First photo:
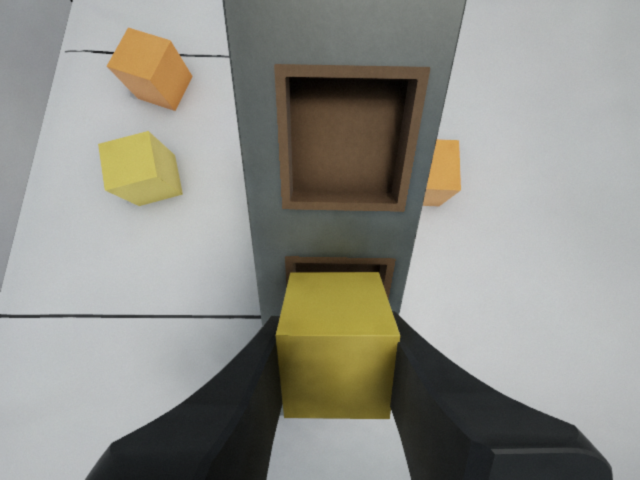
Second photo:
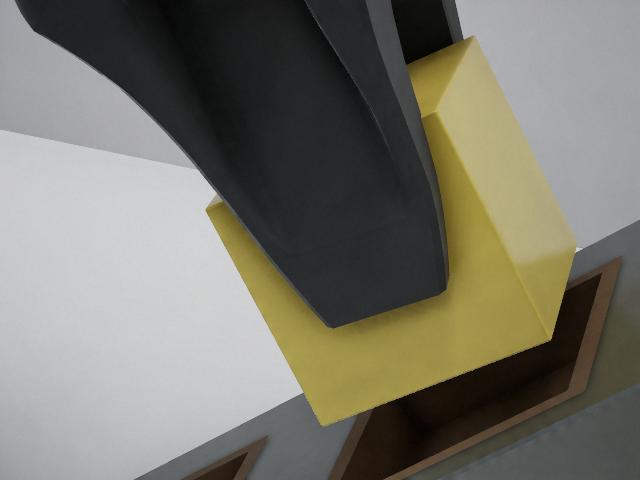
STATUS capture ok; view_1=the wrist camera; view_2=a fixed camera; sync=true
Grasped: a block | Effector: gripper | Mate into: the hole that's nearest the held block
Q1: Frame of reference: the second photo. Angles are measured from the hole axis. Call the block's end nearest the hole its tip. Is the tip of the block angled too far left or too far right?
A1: Too far left
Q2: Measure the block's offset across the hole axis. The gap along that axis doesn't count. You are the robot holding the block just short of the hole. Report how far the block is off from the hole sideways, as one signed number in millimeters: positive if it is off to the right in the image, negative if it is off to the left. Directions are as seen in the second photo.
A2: +2.7 mm
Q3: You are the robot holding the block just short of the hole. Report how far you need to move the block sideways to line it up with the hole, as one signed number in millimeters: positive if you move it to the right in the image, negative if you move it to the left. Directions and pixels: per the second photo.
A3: -2.7 mm
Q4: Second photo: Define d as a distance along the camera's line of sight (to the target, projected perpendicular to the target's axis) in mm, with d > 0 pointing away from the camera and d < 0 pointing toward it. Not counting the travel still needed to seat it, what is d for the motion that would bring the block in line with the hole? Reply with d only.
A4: -1.2
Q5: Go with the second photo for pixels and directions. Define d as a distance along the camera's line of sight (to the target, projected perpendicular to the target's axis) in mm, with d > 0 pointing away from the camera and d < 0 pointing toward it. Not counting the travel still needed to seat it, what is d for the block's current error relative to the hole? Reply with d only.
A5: 1.2
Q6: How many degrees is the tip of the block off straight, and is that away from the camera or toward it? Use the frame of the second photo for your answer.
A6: 2°, away from the camera
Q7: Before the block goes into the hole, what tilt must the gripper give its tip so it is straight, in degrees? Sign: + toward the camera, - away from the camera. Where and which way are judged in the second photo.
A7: +2°
